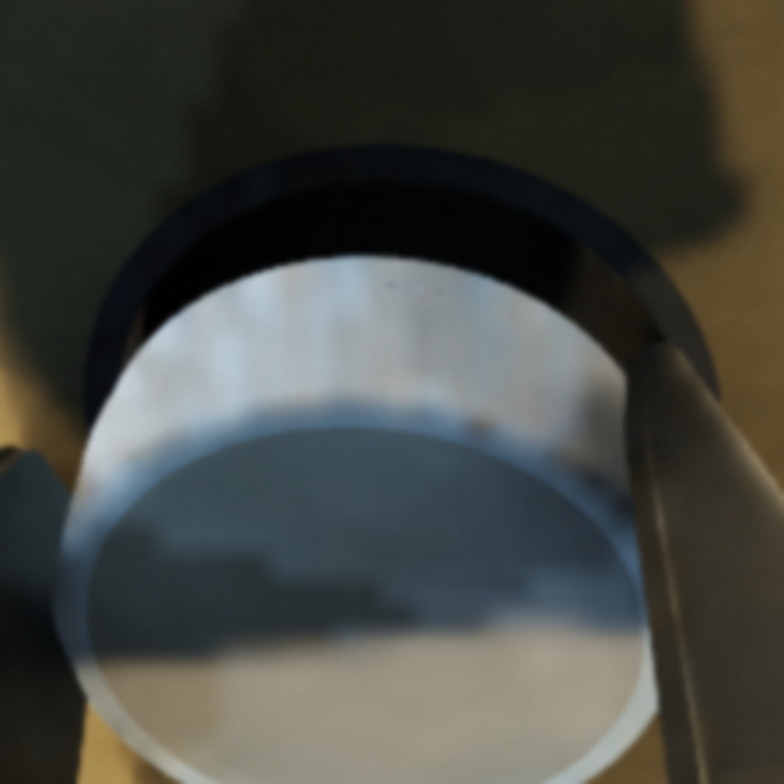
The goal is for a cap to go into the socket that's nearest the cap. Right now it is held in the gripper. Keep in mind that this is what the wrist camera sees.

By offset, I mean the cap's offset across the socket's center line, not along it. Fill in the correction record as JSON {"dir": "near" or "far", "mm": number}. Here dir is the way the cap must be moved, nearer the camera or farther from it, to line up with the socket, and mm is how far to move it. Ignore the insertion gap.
{"dir": "far", "mm": 2.6}
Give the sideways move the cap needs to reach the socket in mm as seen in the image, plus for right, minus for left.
+0.7 mm
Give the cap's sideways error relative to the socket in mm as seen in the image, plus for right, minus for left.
-0.7 mm
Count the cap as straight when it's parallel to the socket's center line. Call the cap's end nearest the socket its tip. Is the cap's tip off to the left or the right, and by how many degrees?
The left, 2.7°
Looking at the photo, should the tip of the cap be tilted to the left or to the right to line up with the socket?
To the right.
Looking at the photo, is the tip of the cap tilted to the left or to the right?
To the left.
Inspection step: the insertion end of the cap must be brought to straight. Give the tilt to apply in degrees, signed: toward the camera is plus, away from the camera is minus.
-3.8°
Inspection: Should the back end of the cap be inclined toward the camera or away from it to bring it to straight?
The back end should be inclined 3.8° toward the camera.
